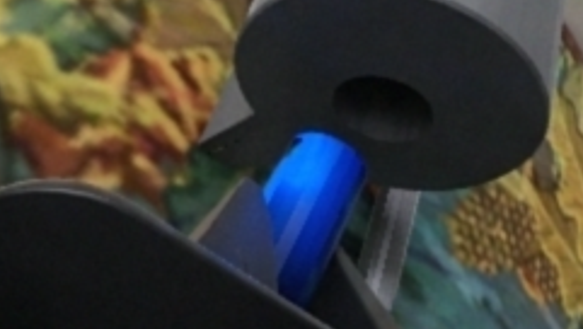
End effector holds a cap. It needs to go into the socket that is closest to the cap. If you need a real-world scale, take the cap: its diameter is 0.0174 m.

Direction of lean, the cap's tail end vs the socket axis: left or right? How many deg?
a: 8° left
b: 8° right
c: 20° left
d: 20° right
a

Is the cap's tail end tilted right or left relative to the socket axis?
Left

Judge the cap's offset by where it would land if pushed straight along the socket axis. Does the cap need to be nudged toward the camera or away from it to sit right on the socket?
Toward it

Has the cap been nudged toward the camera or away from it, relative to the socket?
Away from it
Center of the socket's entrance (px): (382, 111)
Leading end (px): (329, 158)
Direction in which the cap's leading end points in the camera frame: [0.40, -0.82, 0.41]
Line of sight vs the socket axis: 54°
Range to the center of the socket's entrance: 11.9 cm
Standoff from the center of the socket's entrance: 13.0 mm
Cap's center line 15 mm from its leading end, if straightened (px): (308, 222)
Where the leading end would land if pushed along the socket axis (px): (346, 108)
